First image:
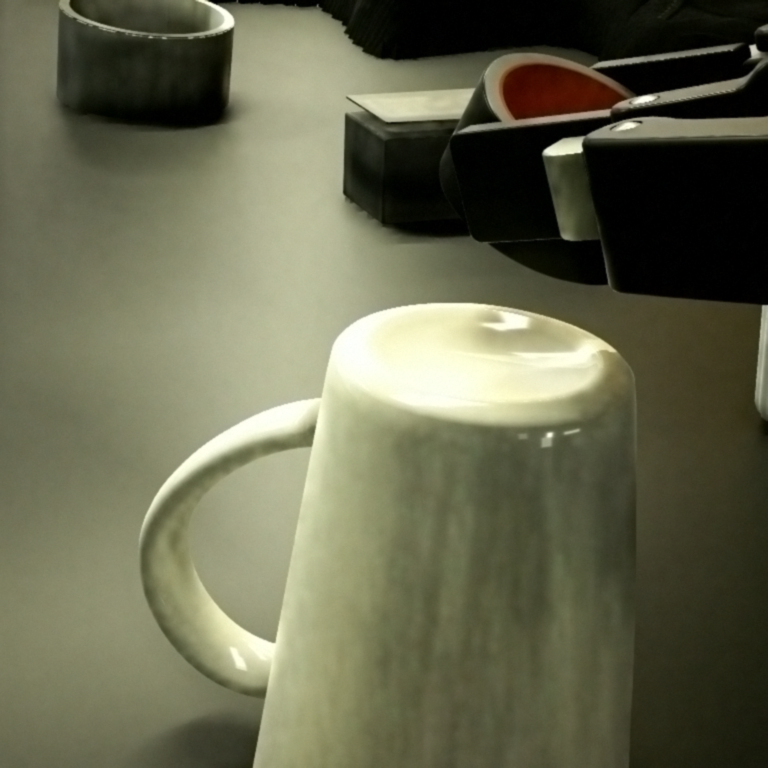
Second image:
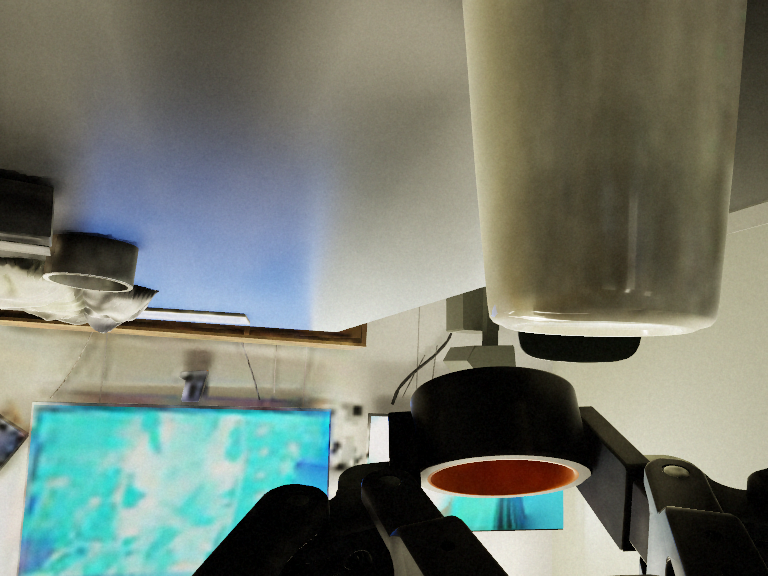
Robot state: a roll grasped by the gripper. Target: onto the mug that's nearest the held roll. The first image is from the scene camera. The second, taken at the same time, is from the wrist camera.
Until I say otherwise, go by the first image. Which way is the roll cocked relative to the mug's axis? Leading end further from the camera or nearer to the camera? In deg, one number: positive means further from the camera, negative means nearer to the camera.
14

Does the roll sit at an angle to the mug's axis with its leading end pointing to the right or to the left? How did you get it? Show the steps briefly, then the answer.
Leading end at (541, 210)
10 mm back along its center line: (563, 172)
If it were straight, that would be at (547, 163)
The difference has a component of 16.9 px to the right
At about 4.96 px/mm, that's 16.9 / 4.96 = 3.4 mm
Its back end leans asin(3.4 / 10) = 20° that way, so its leading end points to the left
Answer: Left

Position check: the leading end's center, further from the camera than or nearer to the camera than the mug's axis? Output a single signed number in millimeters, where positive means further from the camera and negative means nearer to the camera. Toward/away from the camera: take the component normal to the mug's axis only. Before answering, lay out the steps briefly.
The first image: leading end at (541, 210), mug at (484, 350)
The second image: leading end at (491, 398), mug at (595, 329)
Let g be the gap along the axis, d the offset away from the first image's camera, and s the offset to the right in the first image
s ≈ 8.1 mm
In the first image it looks 29.9 mm out along the axis: 0.92 g + 0.38 d = 29.9
In the second image it looks -28.3 mm across the axis (right is positive): -0.99 d - 0.14 s = -28.3
Solving: g = 21.2 mm, d = 27.4 mm
Answer: 27.4

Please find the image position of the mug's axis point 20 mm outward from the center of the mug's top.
(494, 254)

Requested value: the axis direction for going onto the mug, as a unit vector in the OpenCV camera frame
[-0.08, 0.91, 0.41]

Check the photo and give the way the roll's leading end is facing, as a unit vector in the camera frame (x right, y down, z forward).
[-0.39, 0.70, 0.60]

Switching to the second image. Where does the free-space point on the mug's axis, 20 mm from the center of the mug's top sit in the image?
(595, 401)

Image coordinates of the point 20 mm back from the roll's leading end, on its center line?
(497, 468)

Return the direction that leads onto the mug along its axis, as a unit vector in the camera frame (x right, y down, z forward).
[0.05, -0.99, 0.15]

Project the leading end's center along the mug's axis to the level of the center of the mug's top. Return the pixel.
(492, 326)

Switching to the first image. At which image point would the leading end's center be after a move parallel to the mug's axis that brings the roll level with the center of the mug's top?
(529, 305)

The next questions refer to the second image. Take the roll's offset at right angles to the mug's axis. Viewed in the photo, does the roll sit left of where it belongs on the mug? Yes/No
Yes

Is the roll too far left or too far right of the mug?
left
